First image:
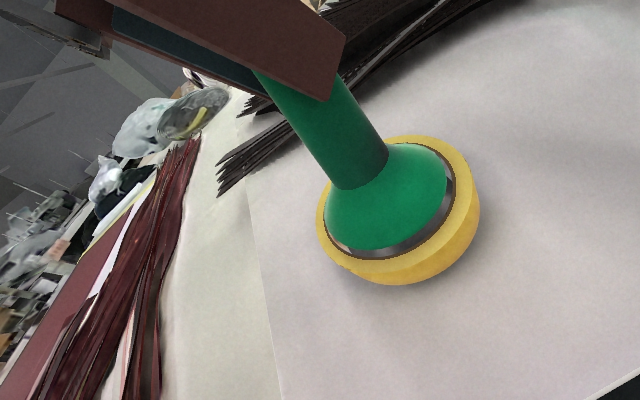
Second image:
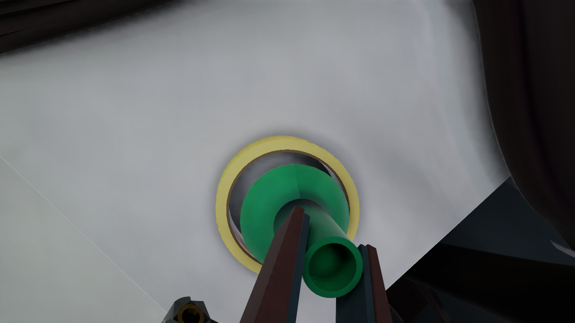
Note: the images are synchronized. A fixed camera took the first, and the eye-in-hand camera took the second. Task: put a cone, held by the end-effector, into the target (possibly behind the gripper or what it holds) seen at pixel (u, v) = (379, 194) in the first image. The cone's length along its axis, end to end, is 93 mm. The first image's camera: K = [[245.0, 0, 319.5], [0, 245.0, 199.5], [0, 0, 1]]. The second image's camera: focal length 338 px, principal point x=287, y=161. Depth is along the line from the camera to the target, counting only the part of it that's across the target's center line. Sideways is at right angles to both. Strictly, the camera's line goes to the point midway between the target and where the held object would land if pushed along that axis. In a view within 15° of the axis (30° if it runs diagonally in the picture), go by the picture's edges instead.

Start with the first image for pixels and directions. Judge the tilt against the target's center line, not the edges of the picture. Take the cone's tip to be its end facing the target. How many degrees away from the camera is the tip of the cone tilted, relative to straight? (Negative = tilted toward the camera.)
-2°

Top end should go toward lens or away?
toward

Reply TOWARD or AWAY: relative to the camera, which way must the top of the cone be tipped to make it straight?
TOWARD

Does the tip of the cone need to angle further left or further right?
Further right

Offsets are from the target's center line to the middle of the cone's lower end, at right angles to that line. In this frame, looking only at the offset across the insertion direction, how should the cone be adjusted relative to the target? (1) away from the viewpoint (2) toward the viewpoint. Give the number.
1

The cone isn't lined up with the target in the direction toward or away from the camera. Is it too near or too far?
Too near
